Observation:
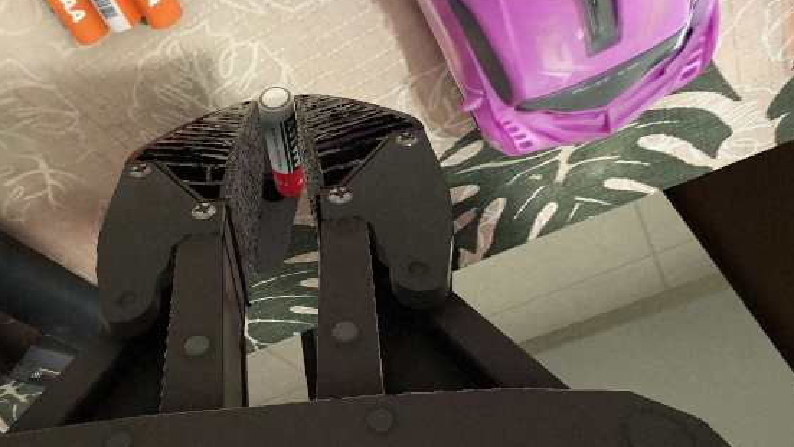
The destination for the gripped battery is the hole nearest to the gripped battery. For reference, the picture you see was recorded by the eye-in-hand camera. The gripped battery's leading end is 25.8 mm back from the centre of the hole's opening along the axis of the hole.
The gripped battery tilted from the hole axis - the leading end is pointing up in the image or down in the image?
down

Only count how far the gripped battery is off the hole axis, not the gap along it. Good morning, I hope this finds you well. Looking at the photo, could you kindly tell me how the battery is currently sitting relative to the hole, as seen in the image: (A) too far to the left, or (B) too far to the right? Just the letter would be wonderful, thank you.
B

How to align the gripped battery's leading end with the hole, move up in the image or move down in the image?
up

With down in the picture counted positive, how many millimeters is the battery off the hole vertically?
2.8 mm

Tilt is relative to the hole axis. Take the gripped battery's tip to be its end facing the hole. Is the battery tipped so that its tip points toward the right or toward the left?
Its tip points toward the right.

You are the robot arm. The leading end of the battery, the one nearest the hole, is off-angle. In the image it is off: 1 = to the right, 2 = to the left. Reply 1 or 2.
1

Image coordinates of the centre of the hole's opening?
[273, 186]

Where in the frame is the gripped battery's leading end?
[291, 186]

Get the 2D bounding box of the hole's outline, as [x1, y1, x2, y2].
[257, 171, 288, 202]

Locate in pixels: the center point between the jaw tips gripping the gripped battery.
[278, 111]

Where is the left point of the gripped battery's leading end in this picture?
[277, 187]

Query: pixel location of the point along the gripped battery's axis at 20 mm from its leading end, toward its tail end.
[284, 150]

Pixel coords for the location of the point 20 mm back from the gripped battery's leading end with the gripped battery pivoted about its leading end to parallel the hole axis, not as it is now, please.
[296, 178]

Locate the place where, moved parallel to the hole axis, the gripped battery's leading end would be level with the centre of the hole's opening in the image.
[286, 194]

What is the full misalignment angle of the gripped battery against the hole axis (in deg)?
30
